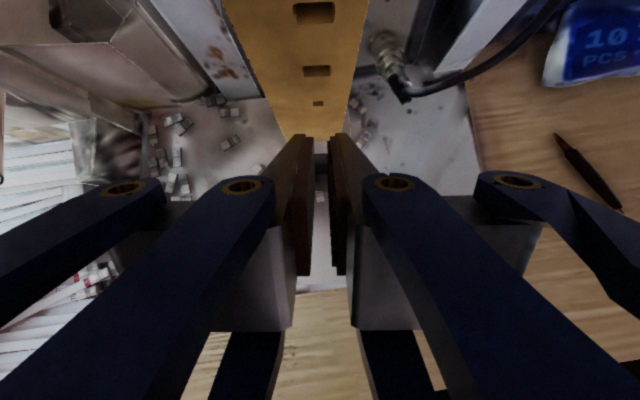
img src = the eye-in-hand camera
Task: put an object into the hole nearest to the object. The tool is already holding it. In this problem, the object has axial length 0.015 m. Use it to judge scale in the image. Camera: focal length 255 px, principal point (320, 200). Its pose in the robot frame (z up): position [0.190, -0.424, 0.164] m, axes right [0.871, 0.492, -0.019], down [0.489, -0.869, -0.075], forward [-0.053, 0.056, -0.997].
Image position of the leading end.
(320, 153)
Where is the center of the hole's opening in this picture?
(316, 71)
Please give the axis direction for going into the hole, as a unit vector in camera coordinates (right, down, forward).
[-0.04, -1.00, 0.08]
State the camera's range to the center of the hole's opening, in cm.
11.6 cm
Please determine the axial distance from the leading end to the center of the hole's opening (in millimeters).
33.3 mm
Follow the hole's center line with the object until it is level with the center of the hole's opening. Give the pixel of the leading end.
(316, 75)
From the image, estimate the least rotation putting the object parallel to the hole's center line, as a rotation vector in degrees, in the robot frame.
[-4, -2, 0]
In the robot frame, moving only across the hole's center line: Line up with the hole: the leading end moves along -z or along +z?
+z
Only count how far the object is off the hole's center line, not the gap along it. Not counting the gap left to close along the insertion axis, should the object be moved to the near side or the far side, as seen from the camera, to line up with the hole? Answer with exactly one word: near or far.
near
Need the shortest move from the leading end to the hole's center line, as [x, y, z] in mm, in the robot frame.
[0.0, 0.0, 3.2]
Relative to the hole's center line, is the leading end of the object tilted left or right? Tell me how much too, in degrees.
0 degrees
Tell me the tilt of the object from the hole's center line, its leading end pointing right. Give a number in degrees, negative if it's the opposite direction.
0
